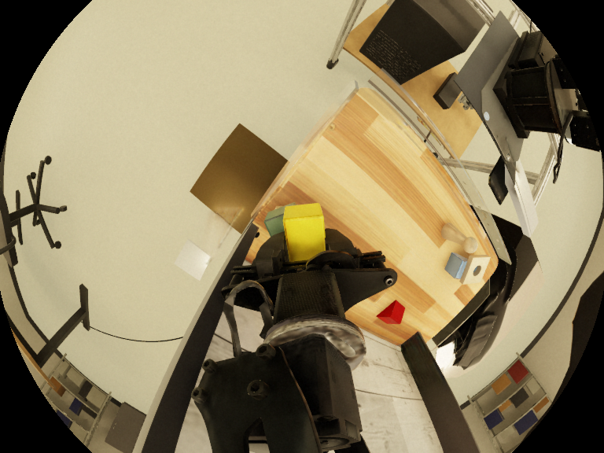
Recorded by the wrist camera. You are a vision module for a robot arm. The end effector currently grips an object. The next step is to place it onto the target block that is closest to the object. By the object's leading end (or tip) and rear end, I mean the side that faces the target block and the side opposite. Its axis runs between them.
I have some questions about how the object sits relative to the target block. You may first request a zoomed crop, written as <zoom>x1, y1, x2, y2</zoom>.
<zoom>250, 180, 370, 300</zoom>
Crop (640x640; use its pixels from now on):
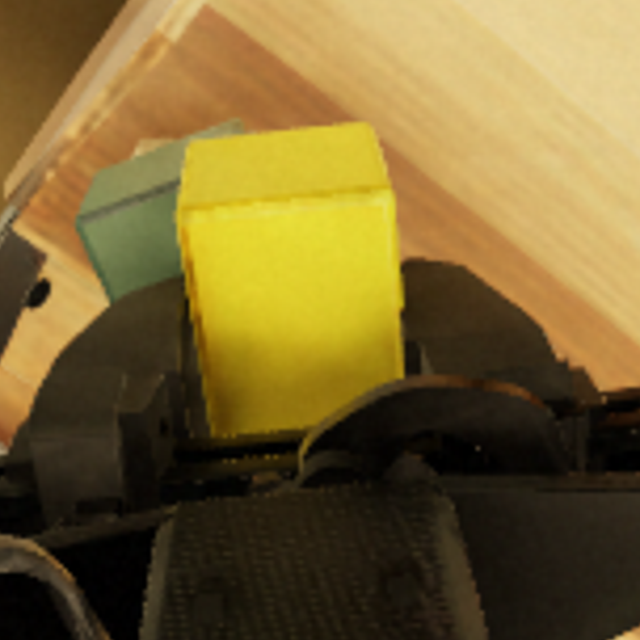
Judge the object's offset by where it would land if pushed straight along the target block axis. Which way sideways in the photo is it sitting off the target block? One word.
right
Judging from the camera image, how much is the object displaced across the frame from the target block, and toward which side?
17.8 mm toward the right
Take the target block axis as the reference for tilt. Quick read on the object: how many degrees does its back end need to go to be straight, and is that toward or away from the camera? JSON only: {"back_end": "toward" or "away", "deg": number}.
{"back_end": "toward", "deg": 4}
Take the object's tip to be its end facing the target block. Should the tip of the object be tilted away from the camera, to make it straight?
Yes
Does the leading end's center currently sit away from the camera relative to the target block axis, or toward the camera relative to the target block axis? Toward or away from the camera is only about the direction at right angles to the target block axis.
away
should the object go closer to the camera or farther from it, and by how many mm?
closer to the camera, 5.5 mm
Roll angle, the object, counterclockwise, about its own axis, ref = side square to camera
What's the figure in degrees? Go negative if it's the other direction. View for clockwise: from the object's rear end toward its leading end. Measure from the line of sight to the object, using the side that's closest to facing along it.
3
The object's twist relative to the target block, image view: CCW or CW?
CW
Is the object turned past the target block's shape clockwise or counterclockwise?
clockwise
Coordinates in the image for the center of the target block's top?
(188, 272)
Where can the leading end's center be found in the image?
(301, 310)
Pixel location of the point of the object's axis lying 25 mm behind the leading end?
(306, 390)
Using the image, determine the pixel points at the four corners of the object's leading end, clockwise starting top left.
(185, 139), (373, 117), (401, 457), (238, 475)
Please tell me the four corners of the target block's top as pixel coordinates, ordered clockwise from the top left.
(68, 219), (242, 156), (305, 323), (139, 379)
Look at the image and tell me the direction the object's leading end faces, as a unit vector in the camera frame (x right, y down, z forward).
[-0.01, -0.40, 0.92]
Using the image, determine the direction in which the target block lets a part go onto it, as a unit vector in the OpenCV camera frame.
[-0.03, -0.33, 0.94]
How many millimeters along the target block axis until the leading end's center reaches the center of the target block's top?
3.0 mm
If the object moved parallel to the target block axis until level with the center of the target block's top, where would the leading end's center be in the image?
(300, 303)
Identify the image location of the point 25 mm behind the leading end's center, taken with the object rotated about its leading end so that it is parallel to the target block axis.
(310, 378)
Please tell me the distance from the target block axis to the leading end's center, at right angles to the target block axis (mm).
18.7 mm
